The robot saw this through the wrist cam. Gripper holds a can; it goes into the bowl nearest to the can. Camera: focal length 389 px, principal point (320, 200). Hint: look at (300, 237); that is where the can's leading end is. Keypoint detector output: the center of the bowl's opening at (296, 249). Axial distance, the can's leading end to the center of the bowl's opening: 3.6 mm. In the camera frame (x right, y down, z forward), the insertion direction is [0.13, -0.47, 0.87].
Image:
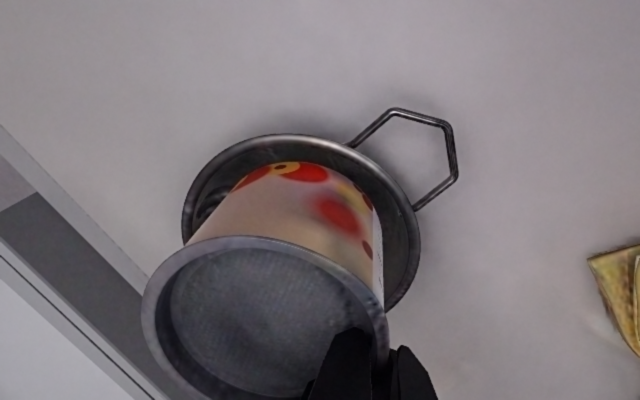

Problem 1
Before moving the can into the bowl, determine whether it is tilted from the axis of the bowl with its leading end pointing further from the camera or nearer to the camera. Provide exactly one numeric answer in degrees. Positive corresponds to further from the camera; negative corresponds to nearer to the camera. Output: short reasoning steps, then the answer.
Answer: If it were straight, the can would be seen about 35° from end-on
It's seen about 33° from end-on
Its back end leans 35 - 33 = 2° nearer to the camera, so its leading end points further from the camera
Answer: 2
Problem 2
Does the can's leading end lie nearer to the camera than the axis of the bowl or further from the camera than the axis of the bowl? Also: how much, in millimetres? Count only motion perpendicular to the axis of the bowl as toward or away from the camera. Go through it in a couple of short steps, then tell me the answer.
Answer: Leading end at (300, 237), bowl at (296, 249)
Gap along the axis ≈ 3.6 mm
Pushed straight in, it lands at (301, 232)
Its miss has a component of 18.2 px nearer to the camera
Scale that way ≈ 2.01 px/mm
Offset = 18.2 / 2.01 = 9.1 mm
Answer: 9.1 mm nearer
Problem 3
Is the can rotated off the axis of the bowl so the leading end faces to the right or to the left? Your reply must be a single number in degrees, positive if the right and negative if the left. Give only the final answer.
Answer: 1
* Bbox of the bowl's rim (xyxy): [190, 145, 409, 328]
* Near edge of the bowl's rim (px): (327, 151)
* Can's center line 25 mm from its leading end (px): (286, 275)
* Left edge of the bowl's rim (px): (190, 216)
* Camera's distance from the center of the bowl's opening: 16.1 cm
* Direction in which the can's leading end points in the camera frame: [0.13, -0.43, 0.89]
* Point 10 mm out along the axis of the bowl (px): (292, 264)
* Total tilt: 3°
